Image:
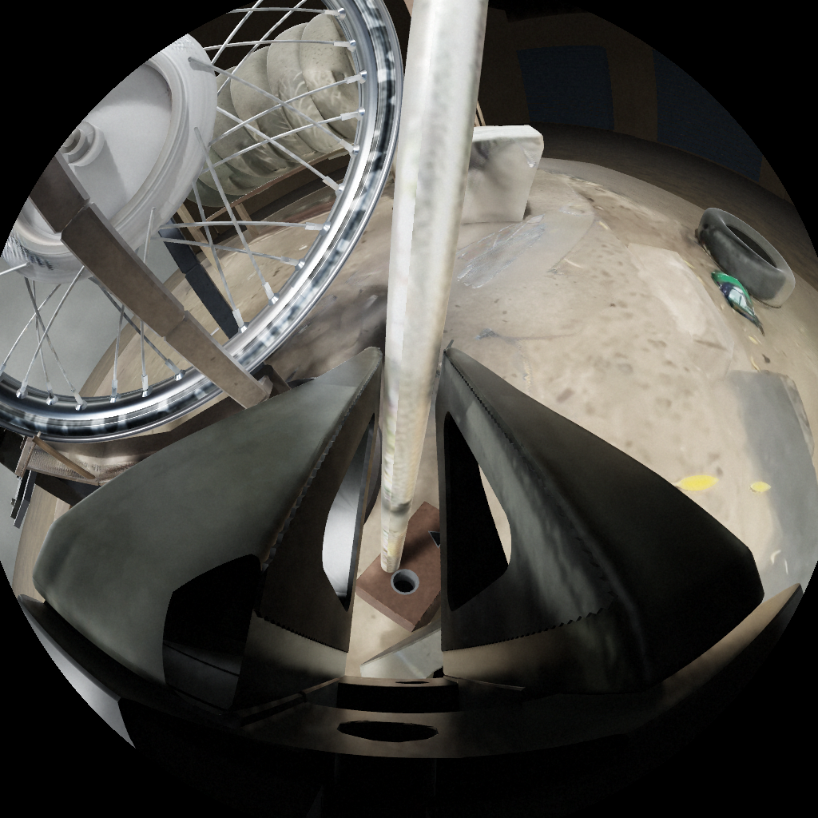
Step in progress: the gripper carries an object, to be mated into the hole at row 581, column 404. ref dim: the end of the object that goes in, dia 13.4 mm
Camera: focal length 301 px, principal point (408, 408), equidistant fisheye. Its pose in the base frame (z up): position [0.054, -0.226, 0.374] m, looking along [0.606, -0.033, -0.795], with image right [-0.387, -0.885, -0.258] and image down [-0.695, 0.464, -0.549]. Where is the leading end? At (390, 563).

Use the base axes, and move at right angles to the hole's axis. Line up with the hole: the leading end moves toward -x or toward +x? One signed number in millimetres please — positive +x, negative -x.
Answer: -16.2

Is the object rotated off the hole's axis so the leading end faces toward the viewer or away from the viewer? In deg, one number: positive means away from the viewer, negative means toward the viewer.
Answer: 5

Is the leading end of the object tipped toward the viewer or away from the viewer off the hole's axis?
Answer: Away

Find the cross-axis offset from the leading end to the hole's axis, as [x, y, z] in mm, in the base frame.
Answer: [-16.2, -4.9, -0.1]

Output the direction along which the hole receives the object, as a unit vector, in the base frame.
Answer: [-0.12, 0.41, -0.90]

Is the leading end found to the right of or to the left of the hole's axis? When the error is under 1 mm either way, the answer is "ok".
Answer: Left

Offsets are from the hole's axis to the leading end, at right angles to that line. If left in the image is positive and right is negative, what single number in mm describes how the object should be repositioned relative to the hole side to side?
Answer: -12.2 mm

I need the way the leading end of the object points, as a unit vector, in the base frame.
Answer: [-0.04, 0.38, -0.92]

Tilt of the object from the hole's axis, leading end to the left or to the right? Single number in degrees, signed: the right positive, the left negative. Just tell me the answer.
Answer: -1

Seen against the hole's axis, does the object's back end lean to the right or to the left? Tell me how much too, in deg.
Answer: Right, 1°

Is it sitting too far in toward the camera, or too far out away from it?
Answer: Too far out away from it

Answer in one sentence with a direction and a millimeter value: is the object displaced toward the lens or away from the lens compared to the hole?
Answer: It is displaced 11.7 mm away from the lens.
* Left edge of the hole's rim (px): (393, 579)
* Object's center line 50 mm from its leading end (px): (393, 540)
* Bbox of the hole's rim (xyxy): [393, 571, 416, 592]
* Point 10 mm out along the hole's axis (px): (406, 577)
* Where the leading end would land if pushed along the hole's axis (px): (390, 564)
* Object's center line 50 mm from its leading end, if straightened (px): (393, 533)
